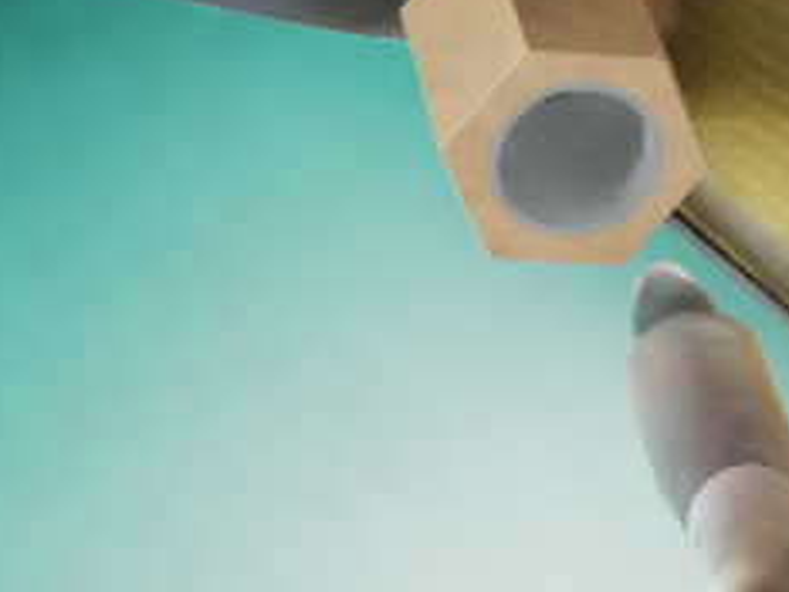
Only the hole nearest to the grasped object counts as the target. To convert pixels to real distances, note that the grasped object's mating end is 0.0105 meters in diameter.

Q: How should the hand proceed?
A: Tilt the grasped object's tail end 5.3 degrees further from the camera, pivoting on its leading end. Move the grasped object 3 mm to the left. Then push it straight in.
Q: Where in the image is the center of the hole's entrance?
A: (576, 160)
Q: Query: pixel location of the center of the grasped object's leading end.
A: (657, 275)
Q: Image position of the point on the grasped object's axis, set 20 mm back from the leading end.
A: (703, 399)
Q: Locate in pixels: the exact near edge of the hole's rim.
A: (553, 95)
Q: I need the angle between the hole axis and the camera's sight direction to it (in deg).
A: 31.4
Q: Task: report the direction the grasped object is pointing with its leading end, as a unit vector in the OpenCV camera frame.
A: [-0.13, -0.35, 0.93]
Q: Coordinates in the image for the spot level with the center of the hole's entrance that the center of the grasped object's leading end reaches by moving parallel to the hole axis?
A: (612, 147)
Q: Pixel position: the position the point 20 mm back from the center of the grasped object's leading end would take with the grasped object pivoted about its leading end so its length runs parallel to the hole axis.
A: (709, 420)
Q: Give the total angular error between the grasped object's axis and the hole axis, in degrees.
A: 5.4
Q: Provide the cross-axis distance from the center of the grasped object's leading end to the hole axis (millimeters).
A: 3
